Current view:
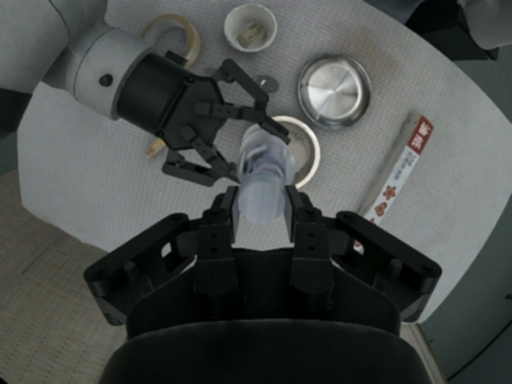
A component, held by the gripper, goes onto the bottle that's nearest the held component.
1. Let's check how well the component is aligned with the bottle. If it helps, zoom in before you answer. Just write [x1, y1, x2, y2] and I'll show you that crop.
[220, 140, 320, 240]
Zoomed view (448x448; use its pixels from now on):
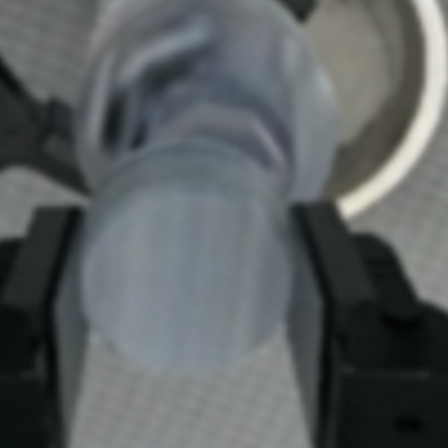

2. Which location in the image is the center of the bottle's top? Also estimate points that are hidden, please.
(216, 192)

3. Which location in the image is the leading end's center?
(185, 234)

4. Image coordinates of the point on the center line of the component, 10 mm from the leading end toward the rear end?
(186, 265)

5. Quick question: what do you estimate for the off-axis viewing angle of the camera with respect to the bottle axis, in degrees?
21

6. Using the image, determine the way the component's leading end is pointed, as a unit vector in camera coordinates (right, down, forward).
[0.01, -0.45, 0.89]

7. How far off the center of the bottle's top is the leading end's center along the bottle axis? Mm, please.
26 mm

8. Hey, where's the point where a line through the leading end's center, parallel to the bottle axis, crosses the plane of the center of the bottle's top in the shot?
(182, 176)

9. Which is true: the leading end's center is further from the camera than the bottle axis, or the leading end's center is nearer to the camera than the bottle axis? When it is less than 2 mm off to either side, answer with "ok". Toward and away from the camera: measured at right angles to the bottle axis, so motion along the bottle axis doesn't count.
nearer

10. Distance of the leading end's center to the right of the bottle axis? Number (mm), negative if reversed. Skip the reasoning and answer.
-6

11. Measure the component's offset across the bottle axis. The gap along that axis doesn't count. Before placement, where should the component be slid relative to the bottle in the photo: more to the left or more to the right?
It should be slid more to the right.
